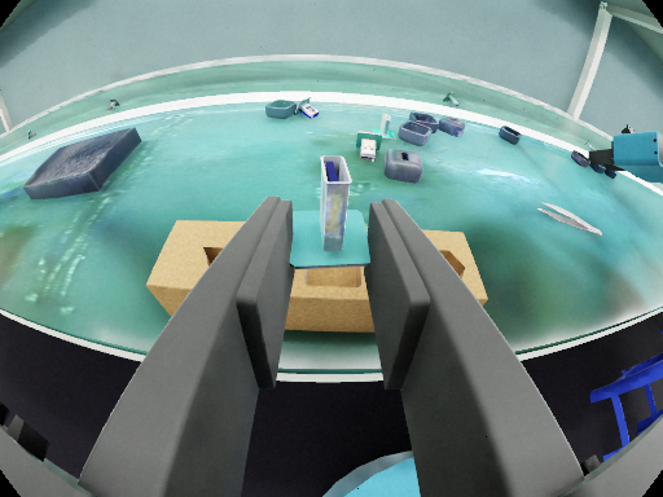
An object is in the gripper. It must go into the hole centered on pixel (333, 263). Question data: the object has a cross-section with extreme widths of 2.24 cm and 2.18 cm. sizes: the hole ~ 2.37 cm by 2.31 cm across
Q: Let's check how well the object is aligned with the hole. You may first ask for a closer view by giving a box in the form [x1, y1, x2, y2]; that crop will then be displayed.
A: [170, 120, 520, 470]
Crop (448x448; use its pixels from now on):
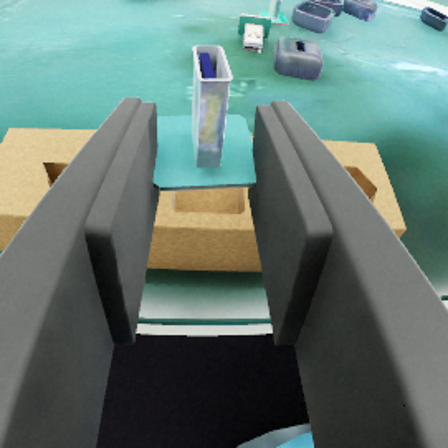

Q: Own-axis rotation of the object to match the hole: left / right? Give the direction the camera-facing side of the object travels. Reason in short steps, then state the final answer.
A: Across its bottom, its midline runs from (153, 156) to (251, 153)
Matched to the hole, that would run from (154, 152) to (252, 156)
So it's rolled about 7° right
Final answer: left

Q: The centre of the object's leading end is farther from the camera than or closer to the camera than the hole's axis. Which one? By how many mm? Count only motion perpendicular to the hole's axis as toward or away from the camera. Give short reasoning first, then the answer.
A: Bottom at (203, 154), hole at (208, 182)
Gap along the axis ≈ 34.1 mm
Pushed straight in, it lands at (198, 232)
Its miss has a component of 50.6 px closer to the camera
Scale that way ≈ 2.64 px/mm
Offset = 50.6 / 2.64 = 19.2 mm
Final answer: 19.2 mm closer

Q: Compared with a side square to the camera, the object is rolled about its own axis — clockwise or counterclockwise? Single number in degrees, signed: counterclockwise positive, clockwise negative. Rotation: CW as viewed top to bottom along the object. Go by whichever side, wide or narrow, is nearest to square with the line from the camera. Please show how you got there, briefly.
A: Across its bottom, its midline runs from (153, 156) to (251, 153)
Square to the camera, that would run from (154, 151) to (252, 158)
So it's rolled about 8° counterclockwise
Final answer: 8

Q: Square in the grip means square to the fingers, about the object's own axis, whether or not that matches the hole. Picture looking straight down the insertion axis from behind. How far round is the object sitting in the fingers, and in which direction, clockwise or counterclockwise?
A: 6° counterclockwise

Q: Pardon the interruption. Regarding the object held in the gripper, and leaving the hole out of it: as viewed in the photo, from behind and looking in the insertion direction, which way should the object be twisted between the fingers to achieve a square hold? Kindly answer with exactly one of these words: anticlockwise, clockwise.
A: clockwise
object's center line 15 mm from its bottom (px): (207, 97)
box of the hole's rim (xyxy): [170, 155, 245, 214]
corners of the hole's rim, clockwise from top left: (176, 155), (241, 157), (245, 214), (170, 211)
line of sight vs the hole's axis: 38°
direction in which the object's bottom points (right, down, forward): [-0.05, 0.71, 0.70]
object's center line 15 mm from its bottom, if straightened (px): (206, 101)
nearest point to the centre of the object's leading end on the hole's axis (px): (215, 101)
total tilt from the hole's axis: 4°
